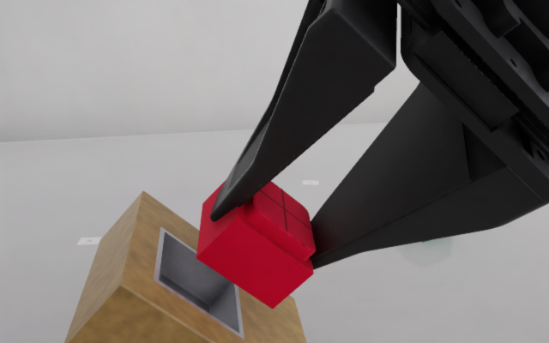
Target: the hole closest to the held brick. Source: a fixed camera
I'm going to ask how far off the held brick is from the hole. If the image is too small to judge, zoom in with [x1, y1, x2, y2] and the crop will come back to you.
[100, 93, 350, 343]
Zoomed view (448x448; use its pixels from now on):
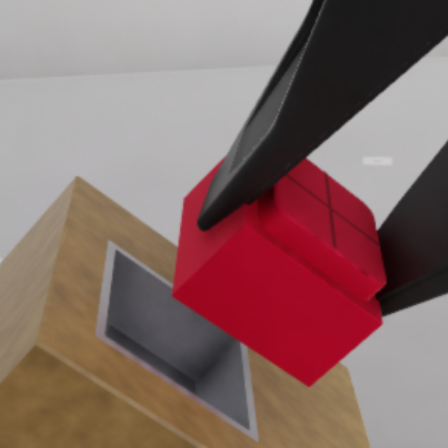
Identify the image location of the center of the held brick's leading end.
[243, 289]
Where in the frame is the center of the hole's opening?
[179, 335]
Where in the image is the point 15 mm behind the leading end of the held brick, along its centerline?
[296, 239]
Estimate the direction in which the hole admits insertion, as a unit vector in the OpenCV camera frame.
[-0.67, 0.72, 0.18]
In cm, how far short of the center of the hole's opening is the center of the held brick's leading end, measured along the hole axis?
1.51 cm
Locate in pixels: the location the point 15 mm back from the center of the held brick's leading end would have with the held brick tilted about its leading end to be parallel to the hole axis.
[296, 233]
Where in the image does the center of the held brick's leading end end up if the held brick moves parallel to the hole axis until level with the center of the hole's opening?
[192, 343]
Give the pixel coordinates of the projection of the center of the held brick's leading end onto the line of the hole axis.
[230, 280]
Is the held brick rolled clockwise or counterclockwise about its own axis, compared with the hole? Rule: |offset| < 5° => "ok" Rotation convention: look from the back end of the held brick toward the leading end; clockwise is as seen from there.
ok
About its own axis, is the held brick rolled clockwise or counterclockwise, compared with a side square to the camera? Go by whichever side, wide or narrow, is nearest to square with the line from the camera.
Counterclockwise
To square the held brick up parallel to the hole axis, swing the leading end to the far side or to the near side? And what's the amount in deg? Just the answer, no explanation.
8° to the near side
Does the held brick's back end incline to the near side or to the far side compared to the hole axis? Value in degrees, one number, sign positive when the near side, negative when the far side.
+8
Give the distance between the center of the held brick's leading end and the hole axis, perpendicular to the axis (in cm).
0.31
